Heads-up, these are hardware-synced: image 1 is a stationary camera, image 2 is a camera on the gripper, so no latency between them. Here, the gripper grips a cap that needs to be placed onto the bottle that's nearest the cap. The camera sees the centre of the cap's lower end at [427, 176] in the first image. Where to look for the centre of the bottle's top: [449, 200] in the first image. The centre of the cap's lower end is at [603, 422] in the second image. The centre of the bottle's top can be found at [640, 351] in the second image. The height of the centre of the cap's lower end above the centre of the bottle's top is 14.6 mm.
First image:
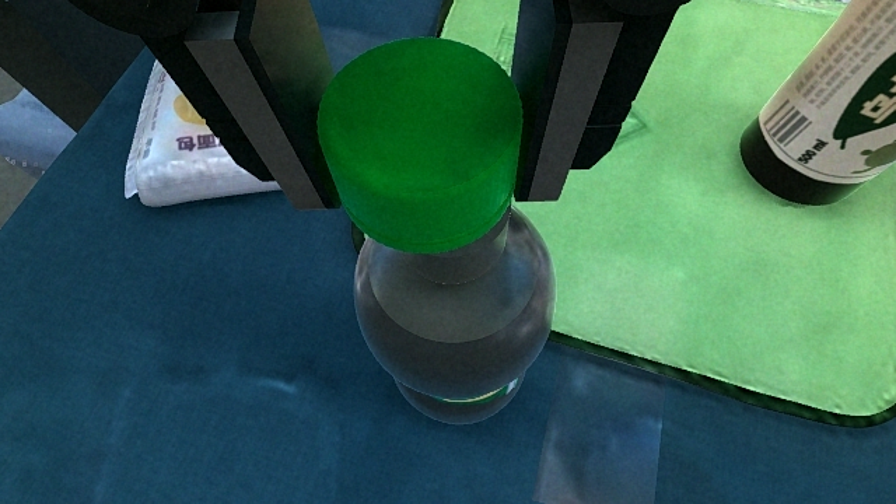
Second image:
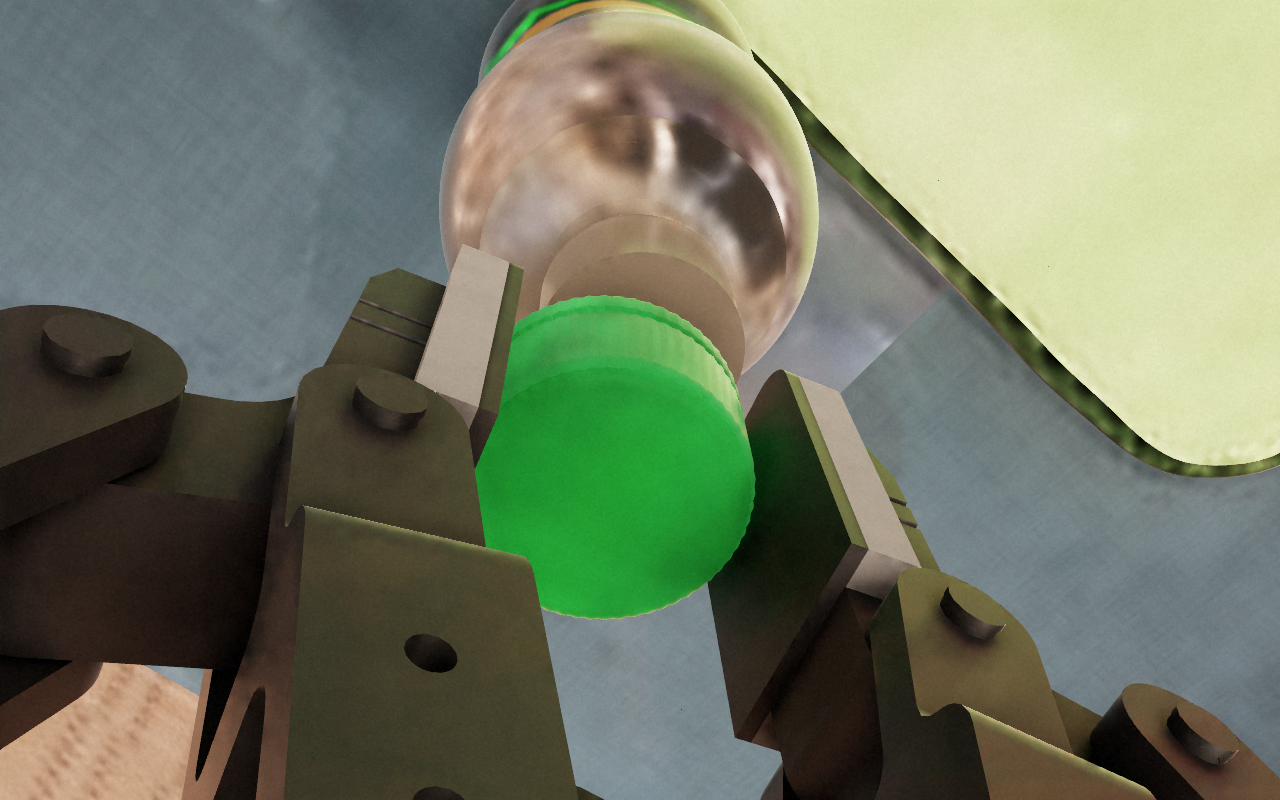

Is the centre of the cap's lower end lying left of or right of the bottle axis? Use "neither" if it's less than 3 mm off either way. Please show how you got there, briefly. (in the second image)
Leading end at [603, 422], bottle at [640, 351]
Gap along the axis ≈ 14.6 mm
Pushed straight on, it lands at [602, 367]
Its miss has a component of 38.8 px left
Scale that way ≈ 8.17 px/mm
Offset = 38.8 / 8.17 = 4.7 mm
Final answer: Left
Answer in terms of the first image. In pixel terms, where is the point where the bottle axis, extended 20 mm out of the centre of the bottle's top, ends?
[445, 138]
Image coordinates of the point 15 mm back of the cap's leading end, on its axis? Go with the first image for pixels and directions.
[420, 117]
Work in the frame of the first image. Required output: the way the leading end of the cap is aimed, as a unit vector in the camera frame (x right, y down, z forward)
[0.03, 0.43, 0.90]
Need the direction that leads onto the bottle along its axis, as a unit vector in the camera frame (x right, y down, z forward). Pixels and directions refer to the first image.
[0.03, 0.41, 0.91]
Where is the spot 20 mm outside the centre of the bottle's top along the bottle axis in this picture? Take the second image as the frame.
[647, 427]
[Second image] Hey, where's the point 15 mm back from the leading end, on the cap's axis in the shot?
[605, 489]
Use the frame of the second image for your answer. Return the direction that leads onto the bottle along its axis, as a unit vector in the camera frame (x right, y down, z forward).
[-0.03, -0.44, 0.90]
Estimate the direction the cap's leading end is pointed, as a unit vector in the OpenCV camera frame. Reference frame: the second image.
[-0.05, -0.43, 0.90]
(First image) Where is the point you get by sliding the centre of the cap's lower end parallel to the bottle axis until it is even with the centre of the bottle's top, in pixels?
[432, 216]
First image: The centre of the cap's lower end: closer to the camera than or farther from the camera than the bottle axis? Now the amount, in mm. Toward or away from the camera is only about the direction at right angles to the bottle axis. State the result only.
Closer, 3.5 mm
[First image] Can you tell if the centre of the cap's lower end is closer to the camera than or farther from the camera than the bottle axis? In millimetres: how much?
Closer, 3.5 mm
